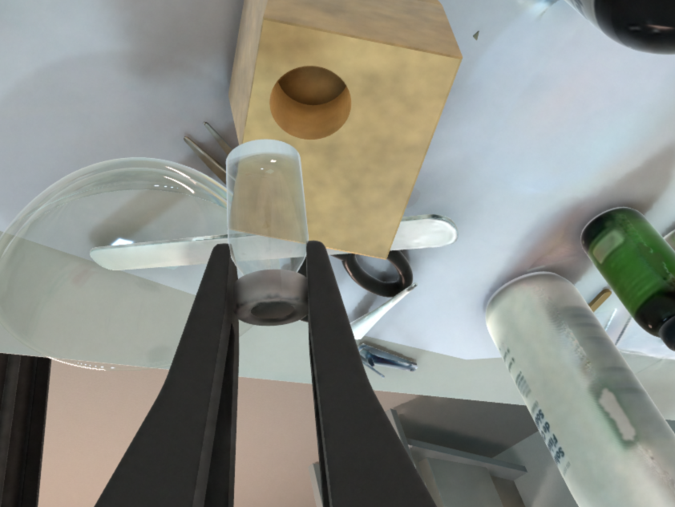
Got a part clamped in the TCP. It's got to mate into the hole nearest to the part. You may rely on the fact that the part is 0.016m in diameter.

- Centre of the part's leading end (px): (263, 162)
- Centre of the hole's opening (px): (310, 104)
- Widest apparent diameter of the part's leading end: 75 px
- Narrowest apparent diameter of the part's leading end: 44 px
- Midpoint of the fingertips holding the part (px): (270, 253)
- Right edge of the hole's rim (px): (350, 109)
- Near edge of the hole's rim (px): (316, 66)
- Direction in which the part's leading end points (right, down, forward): [-0.05, -0.84, 0.54]
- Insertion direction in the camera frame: [0.09, -0.58, 0.81]
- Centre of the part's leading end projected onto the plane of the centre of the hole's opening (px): (277, 87)
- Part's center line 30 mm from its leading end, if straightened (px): (246, 253)
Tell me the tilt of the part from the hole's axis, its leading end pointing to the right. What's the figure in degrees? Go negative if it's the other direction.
-10
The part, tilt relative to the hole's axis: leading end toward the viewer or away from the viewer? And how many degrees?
Toward, 21°
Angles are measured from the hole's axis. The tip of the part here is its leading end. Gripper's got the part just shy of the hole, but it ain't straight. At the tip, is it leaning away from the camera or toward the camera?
Toward
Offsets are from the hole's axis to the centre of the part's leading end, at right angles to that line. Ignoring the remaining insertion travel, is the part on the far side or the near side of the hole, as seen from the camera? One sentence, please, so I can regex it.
It is on the near side.
